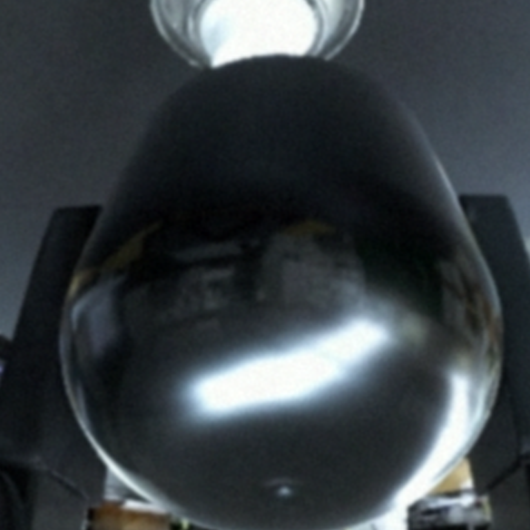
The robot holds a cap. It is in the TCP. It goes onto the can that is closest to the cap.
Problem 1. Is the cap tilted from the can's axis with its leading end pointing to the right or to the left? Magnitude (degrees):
Right, 1°

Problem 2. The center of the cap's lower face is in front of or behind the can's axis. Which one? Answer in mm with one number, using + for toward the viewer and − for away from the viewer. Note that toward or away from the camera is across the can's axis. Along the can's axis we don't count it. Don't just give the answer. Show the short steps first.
Leading end at (282, 208), can at (253, 69)
Gap along the axis ≈ 33.7 mm
Pushed straight on, it lands at (280, 71)
Its miss has a component of 1.9 px away from the viewer
Scale that way ≈ 3.62 px/mm
Offset = 1.9 / 3.62 = 0.5 mm
=> -0.5

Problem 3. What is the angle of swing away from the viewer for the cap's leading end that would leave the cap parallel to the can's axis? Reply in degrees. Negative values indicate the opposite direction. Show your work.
If it were straight, the cap would be seen about 56° from end-on
It's seen about 31° from end-on
Its back end leans 56 - 31 = 25° toward the viewer, so its leading end points away from the viewer
=> -25
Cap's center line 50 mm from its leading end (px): (282, 469)
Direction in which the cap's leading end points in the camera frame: [-0.01, -0.48, 0.88]
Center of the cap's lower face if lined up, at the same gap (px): (249, 206)
